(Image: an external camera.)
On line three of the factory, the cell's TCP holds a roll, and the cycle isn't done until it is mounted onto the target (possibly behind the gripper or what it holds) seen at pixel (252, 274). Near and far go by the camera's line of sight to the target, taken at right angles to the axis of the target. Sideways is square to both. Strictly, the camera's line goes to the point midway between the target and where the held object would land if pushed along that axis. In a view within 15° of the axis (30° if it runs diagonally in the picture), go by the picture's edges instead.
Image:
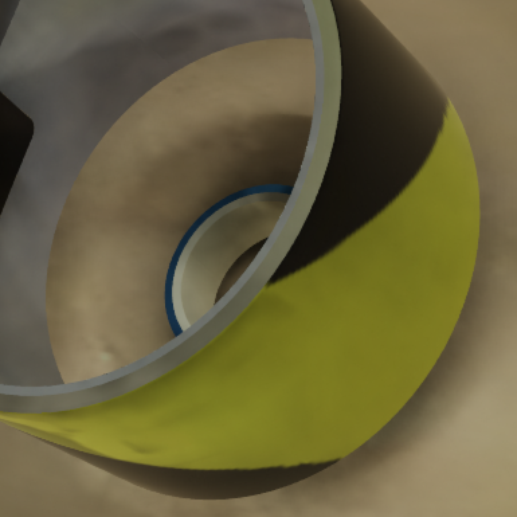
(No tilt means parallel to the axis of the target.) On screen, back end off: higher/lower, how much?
Lower, 4°
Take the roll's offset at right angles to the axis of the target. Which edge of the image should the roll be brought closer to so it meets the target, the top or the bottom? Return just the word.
bottom
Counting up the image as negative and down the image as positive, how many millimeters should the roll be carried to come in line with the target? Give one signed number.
+1.7 mm
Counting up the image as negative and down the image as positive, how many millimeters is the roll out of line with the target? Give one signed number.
-1.7 mm
